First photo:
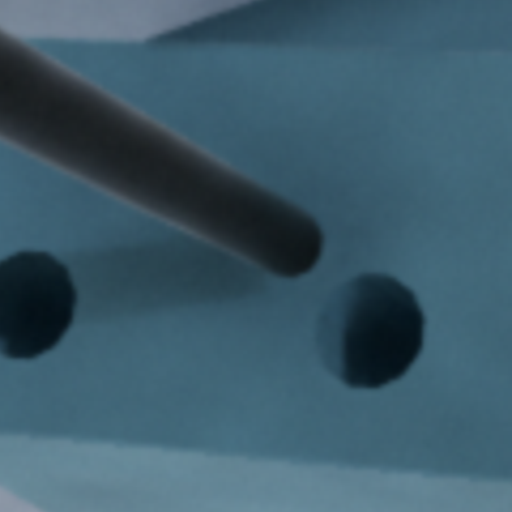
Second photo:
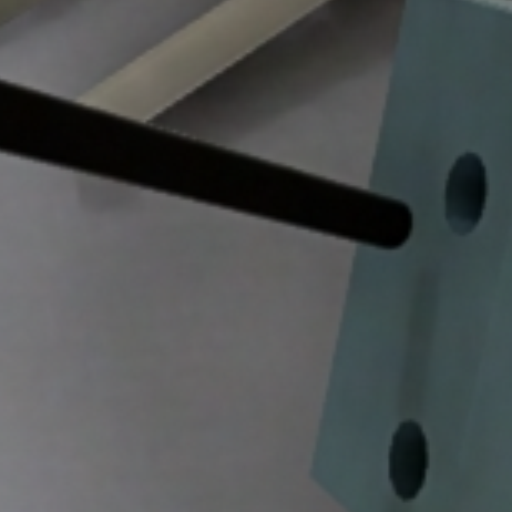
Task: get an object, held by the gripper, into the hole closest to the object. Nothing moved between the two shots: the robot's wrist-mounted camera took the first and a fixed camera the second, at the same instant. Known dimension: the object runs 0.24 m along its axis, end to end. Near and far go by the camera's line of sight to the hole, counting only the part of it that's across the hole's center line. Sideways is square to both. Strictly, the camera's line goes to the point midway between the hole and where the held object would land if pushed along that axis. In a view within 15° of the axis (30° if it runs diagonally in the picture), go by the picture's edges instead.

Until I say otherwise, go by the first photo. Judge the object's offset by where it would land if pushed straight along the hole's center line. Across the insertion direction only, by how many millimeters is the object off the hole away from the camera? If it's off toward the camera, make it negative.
+6 mm
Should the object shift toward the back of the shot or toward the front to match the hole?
Toward the front
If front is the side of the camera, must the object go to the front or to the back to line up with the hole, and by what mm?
To the front, 6 mm.
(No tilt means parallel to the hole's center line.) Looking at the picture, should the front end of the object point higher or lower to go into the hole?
lower
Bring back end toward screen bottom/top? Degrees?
Toward screen top, 3°
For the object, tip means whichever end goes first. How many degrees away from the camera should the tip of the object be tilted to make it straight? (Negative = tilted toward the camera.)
-11°
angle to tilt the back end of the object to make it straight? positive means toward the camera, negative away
-11°
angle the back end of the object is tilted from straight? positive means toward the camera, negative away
+11°
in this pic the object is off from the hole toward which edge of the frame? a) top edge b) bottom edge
a
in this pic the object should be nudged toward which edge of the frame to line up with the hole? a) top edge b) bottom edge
b
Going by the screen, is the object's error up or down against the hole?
The error is up on the screen.
